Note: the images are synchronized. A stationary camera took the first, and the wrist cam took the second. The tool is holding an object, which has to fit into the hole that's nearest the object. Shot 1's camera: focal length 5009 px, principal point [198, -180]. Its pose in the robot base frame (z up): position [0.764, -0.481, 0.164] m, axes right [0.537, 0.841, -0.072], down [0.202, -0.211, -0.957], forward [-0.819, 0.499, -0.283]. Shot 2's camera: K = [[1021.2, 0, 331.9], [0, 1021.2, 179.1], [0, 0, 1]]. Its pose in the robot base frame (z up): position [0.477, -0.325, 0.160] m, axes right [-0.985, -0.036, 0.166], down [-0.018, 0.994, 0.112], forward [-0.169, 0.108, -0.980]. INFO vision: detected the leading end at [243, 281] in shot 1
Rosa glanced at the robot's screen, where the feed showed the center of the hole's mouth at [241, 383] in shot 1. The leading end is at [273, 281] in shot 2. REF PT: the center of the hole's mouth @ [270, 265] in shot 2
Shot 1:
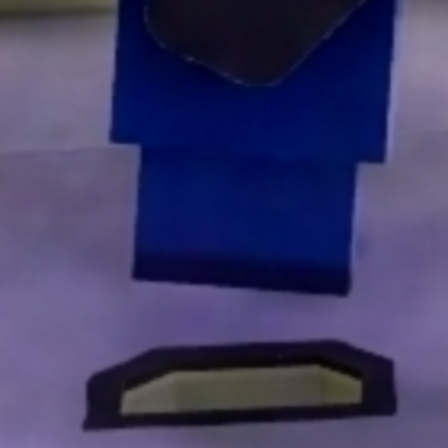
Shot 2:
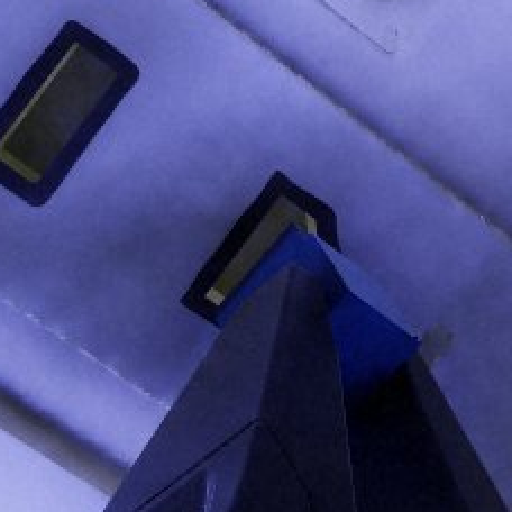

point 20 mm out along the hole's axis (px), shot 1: [223, 137]
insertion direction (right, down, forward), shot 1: [0.07, 0.96, 0.28]
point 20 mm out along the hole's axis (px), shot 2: [287, 296]
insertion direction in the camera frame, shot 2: [-0.17, -0.11, 0.98]
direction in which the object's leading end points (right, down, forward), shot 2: [-0.28, -0.35, 0.89]
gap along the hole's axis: 8.3 mm
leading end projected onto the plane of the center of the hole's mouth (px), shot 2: [267, 269]
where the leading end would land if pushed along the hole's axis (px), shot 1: [251, 382]

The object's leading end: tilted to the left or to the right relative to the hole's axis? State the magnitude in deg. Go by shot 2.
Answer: left, 7°

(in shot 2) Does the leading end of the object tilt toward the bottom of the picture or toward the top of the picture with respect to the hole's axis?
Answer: up

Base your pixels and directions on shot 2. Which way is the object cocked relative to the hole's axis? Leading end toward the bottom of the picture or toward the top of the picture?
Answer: up
